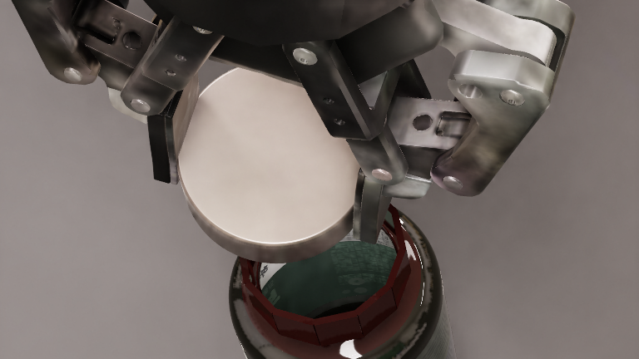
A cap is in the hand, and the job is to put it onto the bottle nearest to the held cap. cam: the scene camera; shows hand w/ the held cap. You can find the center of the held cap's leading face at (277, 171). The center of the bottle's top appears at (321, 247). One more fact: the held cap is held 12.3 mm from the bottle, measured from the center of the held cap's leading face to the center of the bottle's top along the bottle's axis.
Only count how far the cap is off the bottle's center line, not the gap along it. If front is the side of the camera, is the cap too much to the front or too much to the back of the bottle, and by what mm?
Too much to the back, 20.8 mm.
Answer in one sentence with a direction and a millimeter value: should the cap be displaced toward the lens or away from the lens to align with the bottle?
It should be displaced 20.8 mm toward the lens.
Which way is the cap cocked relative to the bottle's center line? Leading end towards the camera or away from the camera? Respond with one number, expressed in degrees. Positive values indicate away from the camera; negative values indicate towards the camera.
11
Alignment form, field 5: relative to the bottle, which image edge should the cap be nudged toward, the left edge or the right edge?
Right edge
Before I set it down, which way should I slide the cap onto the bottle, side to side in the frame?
Right
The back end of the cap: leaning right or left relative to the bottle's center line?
Right
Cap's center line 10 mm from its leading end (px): (276, 160)
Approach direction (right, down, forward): [0.14, 0.47, 0.87]
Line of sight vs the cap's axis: 19 degrees
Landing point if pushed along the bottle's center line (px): (284, 192)
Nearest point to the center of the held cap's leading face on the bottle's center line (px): (315, 227)
